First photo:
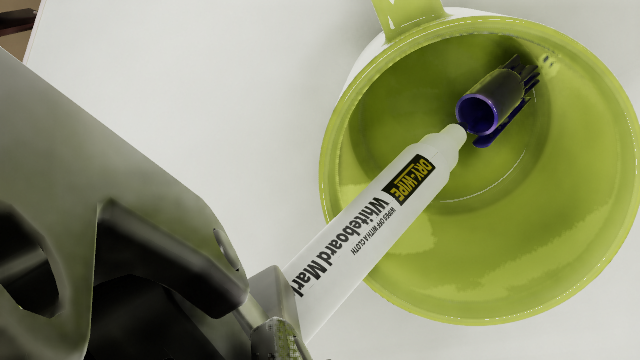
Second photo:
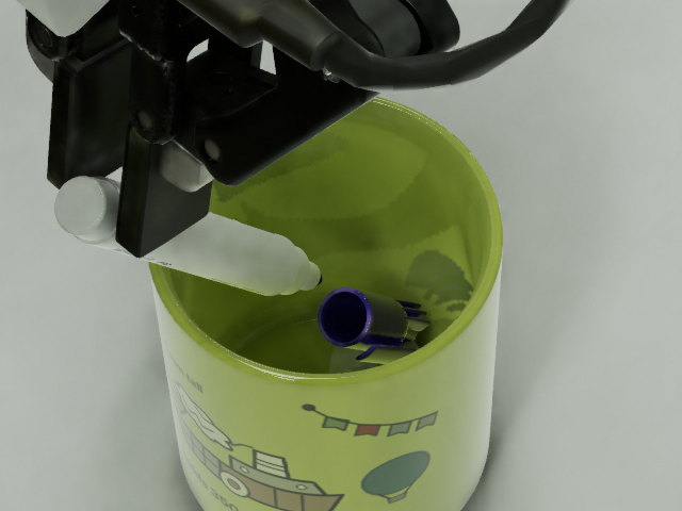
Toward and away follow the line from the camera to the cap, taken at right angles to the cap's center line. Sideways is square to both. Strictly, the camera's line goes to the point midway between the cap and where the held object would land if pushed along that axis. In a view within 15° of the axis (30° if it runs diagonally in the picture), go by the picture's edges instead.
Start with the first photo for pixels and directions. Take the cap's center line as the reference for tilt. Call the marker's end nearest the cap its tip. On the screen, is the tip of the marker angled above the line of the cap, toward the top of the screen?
Yes
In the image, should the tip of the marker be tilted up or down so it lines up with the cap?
down
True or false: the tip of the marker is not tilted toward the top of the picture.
False
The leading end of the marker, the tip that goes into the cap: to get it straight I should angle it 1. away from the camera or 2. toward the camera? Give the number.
2
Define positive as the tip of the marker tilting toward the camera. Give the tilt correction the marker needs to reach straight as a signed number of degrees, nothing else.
2
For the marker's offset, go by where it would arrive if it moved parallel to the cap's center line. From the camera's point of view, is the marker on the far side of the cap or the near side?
The near side
